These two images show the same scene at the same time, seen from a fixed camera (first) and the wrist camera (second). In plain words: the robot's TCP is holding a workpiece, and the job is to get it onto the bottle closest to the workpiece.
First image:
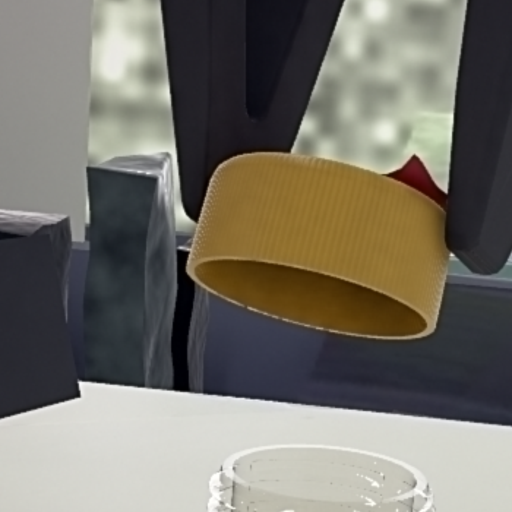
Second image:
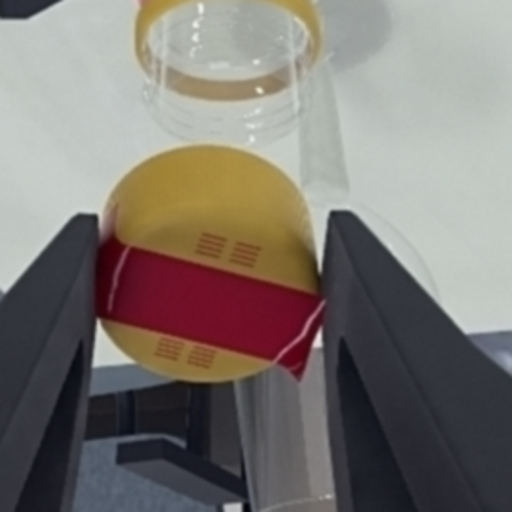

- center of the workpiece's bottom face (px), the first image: [310, 300]
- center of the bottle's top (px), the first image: [325, 471]
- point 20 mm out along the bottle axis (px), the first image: [337, 306]
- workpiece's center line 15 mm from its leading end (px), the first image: [340, 179]
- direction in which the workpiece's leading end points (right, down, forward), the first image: [-0.22, 0.96, -0.18]
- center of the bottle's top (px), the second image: [229, 110]
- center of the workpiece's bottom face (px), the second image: [206, 234]
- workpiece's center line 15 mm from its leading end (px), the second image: [206, 315]
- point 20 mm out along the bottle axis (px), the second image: [230, 231]
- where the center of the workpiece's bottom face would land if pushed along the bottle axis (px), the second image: [207, 111]
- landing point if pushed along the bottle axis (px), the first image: [298, 467]
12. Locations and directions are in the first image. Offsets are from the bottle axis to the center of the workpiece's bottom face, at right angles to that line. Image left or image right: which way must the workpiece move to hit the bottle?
Image right
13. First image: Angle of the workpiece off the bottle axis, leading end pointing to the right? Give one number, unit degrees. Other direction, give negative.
-9
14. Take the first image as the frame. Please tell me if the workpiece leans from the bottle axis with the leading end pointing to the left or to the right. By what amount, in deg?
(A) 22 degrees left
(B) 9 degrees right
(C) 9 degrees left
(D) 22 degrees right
C
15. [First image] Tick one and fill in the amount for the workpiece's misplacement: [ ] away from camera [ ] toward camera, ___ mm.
Away from camera, 0.9 mm
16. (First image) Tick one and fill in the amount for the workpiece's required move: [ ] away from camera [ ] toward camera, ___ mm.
Toward camera, 0.9 mm
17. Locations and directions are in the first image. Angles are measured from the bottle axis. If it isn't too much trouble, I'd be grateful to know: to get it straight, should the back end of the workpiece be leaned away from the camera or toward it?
Toward
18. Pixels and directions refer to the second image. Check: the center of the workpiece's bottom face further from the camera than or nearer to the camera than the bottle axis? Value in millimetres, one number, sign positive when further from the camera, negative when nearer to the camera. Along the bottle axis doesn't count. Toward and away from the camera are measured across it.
0.2
